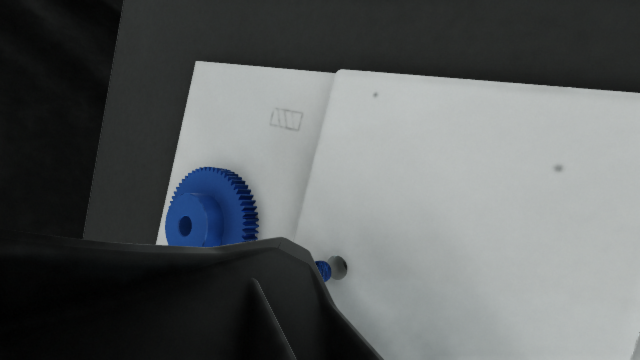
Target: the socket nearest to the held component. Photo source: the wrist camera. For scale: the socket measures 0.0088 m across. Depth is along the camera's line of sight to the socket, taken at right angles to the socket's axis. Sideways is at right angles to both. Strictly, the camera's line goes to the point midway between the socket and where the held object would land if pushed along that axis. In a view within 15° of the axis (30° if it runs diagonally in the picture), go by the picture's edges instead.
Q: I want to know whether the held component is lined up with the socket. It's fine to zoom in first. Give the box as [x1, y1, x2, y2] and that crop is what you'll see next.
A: [280, 230, 380, 330]
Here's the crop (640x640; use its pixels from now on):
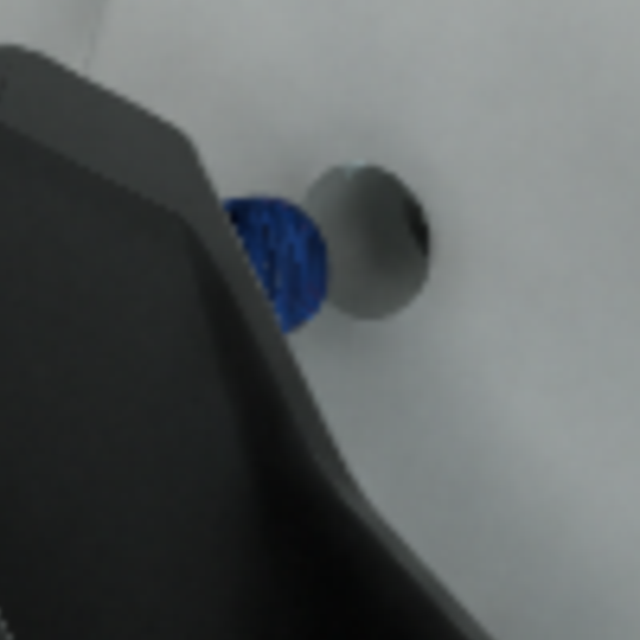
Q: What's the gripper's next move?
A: Swing the held component's back end 2.3° toward the bottom of the picture and 4.7° further from the camera, pivoting on its leading end. Move the held component 3.6 mm nearer to the camera. Then push it straight in.
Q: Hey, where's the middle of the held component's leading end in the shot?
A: (268, 265)
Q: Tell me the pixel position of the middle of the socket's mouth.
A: (361, 241)
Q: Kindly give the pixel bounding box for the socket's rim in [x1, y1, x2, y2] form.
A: [296, 164, 427, 318]
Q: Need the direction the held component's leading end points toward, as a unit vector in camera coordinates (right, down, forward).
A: [0.47, 0.14, 0.87]
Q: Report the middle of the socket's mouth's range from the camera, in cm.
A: 12.8 cm
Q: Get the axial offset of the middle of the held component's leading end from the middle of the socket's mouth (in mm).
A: 5.0
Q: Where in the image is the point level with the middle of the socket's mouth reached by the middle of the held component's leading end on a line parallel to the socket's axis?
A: (311, 251)
